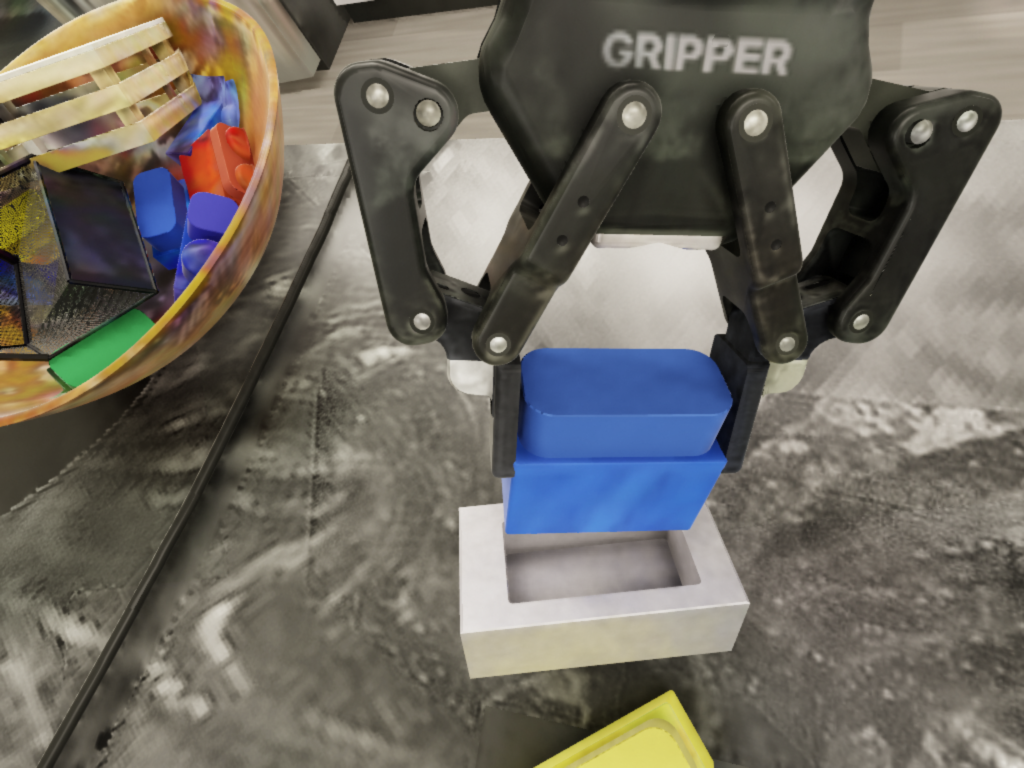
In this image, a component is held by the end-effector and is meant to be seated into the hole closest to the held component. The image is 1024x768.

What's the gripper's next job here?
Tilt the component's tail end 8° to the left and 5° further from the camera, pivoting on its leading end. Shift the component 3 mm to the right and 11 mm nearer to the camera. Then push it straight in.
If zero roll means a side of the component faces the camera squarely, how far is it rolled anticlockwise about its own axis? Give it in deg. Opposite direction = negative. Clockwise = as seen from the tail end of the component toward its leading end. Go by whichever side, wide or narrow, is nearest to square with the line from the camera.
23
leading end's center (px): (592, 492)
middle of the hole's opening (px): (596, 550)
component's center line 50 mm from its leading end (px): (620, 393)
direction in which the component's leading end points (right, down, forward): [-0.07, 0.70, 0.71]
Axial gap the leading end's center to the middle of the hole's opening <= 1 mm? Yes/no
no
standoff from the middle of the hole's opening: 19 mm
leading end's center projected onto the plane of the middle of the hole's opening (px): (590, 525)
